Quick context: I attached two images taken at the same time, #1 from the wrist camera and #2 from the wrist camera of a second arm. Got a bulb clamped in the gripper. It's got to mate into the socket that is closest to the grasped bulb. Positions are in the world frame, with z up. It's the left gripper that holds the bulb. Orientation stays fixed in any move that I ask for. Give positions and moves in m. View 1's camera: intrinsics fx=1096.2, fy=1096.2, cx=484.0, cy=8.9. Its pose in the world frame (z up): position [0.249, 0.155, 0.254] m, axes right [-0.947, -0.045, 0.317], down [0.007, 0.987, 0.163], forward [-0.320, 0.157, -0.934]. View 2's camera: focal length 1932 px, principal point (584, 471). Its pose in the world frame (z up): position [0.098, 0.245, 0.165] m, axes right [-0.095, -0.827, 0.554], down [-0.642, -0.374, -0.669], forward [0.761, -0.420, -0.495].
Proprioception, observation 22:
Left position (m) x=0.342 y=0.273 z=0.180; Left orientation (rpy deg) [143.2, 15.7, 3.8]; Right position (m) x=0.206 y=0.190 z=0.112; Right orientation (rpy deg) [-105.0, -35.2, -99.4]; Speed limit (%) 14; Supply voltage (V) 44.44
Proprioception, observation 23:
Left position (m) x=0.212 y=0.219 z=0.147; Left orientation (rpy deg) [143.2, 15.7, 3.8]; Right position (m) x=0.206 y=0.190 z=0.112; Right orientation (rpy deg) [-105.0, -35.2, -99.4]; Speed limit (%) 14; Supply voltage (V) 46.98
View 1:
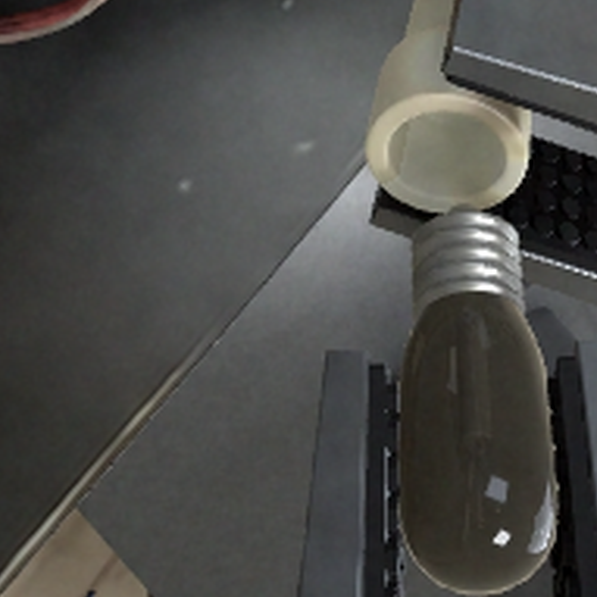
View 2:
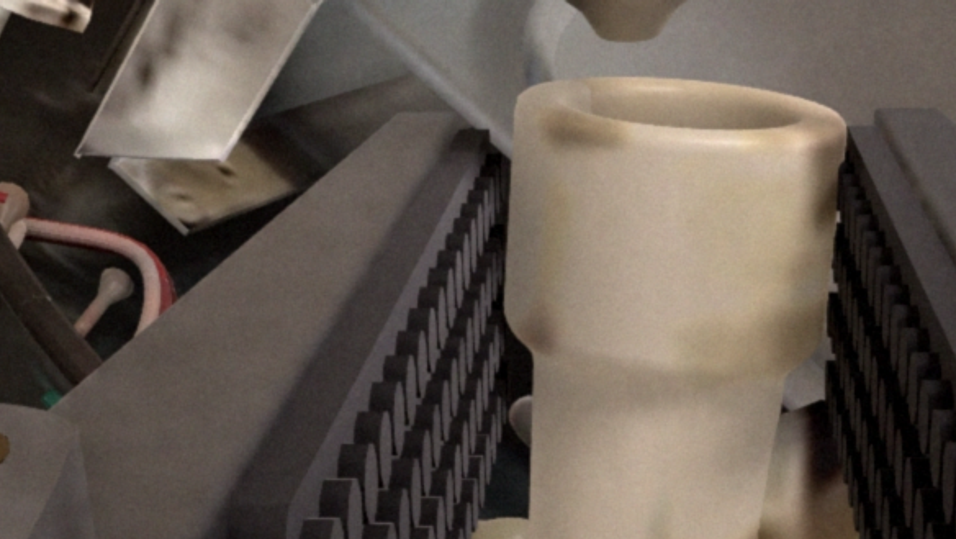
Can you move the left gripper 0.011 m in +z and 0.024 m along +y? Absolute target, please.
x=0.212 y=0.243 z=0.158
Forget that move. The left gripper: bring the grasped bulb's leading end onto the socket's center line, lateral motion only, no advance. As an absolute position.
x=0.215 y=0.215 z=0.148
